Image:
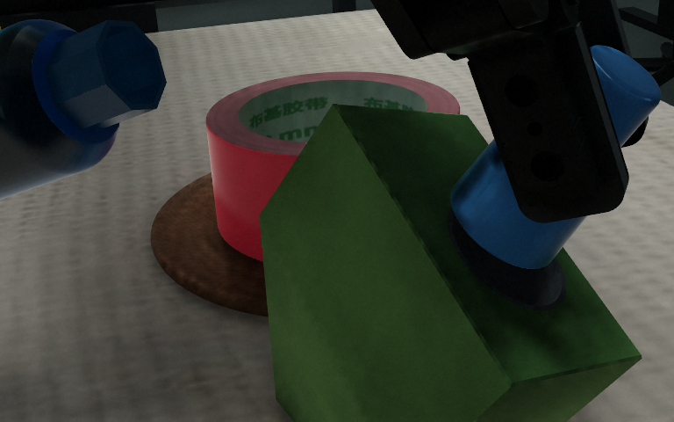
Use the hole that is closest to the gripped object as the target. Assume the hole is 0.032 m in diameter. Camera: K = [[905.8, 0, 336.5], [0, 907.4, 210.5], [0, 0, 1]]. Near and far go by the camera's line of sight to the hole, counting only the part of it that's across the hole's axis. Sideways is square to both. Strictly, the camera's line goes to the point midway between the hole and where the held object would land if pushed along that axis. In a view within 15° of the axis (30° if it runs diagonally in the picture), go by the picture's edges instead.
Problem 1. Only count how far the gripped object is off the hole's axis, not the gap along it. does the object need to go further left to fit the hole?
no

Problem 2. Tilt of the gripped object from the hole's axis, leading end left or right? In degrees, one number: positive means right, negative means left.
2

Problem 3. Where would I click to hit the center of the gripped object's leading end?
[502, 223]

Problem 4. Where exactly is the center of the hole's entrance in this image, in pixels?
[507, 252]

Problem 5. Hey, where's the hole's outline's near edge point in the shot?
[484, 279]

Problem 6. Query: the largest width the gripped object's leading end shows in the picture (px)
123

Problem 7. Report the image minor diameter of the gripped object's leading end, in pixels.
61

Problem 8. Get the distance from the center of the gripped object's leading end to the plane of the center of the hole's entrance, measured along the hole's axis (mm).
5.6

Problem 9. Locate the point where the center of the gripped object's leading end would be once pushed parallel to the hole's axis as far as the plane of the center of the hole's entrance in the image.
[488, 238]
